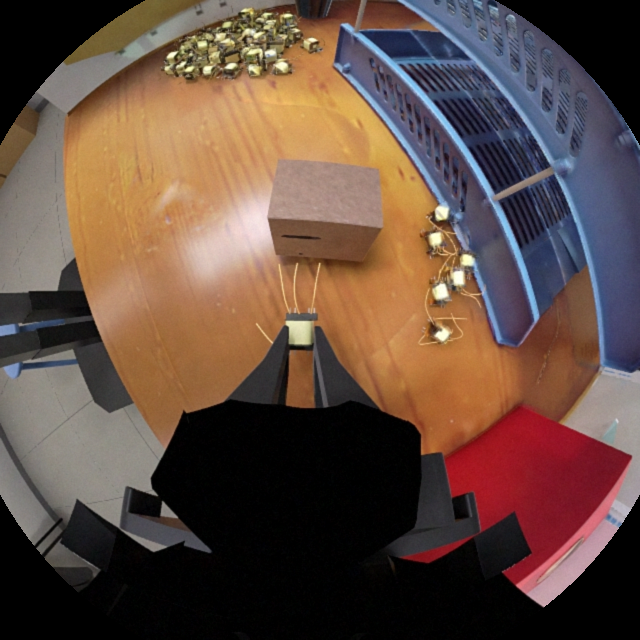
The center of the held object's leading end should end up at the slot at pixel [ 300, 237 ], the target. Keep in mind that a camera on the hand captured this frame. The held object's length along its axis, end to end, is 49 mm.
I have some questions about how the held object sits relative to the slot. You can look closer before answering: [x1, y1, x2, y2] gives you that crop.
[220, 190, 420, 390]
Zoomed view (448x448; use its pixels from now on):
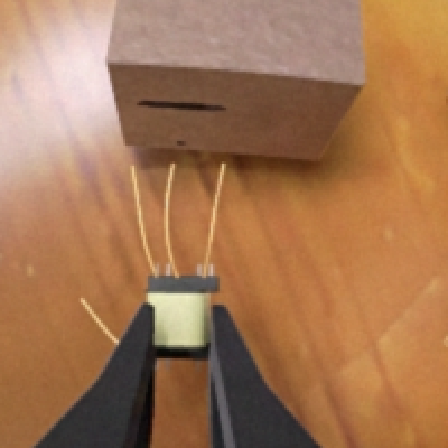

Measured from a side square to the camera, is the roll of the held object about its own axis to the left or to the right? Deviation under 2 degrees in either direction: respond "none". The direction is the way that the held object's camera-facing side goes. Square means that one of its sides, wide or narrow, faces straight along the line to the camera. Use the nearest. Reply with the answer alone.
left

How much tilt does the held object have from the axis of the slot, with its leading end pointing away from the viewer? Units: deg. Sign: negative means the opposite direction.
-9.0

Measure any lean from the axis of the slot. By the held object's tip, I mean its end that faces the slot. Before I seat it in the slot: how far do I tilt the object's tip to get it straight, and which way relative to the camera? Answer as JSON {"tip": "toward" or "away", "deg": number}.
{"tip": "away", "deg": 9.0}

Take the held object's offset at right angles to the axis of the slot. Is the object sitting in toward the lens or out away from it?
in

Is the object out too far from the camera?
No

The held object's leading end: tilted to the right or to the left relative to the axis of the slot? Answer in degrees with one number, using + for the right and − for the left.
-3.3

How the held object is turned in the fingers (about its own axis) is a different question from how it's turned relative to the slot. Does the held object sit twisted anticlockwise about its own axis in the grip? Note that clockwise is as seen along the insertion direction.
yes

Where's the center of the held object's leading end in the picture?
[177, 164]

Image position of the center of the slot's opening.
[181, 105]

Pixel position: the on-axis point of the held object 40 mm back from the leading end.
[174, 335]

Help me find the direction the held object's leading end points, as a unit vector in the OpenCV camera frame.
[0.01, -1.00, 0.00]

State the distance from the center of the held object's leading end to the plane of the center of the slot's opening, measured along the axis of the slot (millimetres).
20.9 mm

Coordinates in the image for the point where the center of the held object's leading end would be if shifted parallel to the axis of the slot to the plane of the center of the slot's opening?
[184, 87]

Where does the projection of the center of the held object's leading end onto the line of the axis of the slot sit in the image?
[174, 178]
